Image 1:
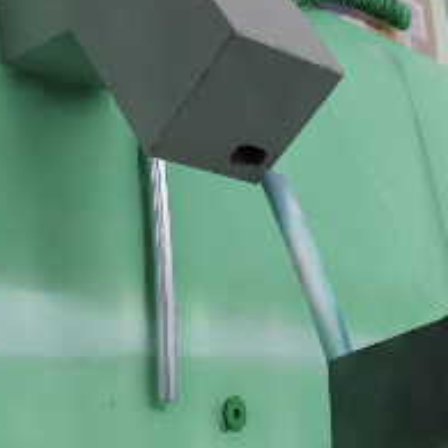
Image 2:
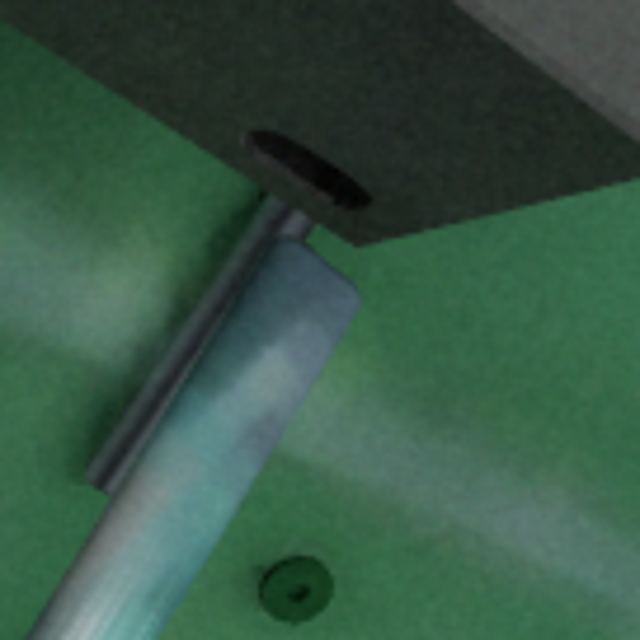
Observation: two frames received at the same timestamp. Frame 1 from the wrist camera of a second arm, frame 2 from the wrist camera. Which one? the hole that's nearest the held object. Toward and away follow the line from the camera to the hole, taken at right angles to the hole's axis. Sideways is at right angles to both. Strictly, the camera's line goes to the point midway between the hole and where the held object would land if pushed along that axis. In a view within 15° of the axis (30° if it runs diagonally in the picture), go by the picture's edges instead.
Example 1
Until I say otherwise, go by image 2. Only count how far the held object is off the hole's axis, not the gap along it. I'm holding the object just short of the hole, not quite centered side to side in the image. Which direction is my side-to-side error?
Rightward.
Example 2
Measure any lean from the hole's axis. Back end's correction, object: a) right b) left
a
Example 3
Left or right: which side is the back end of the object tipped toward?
Left
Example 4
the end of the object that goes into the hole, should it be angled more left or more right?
left
